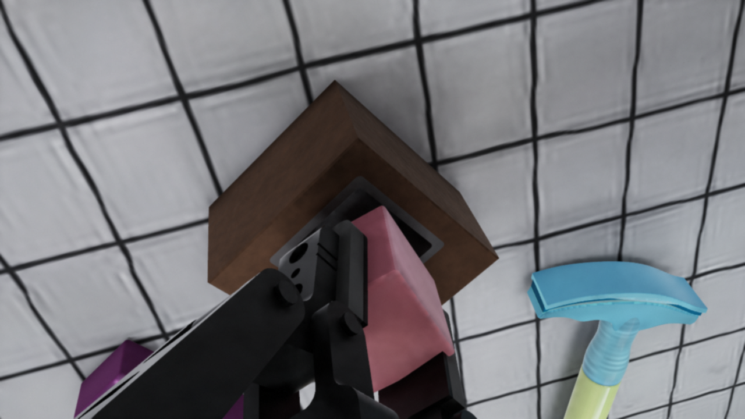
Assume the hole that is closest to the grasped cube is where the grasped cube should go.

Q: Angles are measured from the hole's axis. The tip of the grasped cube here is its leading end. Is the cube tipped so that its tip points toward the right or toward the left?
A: Its tip points toward the right.

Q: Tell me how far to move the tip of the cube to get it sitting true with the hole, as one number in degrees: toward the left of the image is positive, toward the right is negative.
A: 5.4°

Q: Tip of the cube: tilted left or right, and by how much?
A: Right by 5.4°

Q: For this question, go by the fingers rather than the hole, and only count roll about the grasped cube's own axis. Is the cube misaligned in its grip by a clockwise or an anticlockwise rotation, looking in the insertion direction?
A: Clockwise

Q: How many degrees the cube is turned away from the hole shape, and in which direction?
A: 14.0° clockwise

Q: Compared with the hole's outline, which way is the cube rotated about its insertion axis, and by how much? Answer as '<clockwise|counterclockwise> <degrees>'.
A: clockwise 14.0

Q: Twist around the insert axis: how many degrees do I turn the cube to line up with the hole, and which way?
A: 14.0°, counterclockwise

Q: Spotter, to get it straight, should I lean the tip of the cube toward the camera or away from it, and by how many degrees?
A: Toward the camera, 5.6°

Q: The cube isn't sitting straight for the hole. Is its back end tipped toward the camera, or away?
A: Toward

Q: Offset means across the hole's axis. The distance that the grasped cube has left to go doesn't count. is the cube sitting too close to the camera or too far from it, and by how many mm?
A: too far from the camera, 2 mm

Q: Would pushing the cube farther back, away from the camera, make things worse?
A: Yes

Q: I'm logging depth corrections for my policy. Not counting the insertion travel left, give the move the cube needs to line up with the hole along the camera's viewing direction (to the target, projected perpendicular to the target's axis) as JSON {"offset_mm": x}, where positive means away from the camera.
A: {"offset_mm": -2}
